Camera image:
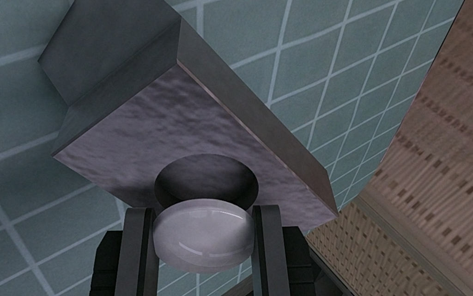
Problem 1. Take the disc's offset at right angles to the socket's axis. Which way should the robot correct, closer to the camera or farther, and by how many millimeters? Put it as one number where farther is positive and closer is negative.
-5.8 mm

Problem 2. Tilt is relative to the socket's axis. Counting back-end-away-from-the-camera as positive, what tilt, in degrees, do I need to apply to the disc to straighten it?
3.7 degrees

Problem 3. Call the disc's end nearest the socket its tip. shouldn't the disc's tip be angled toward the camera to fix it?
yes
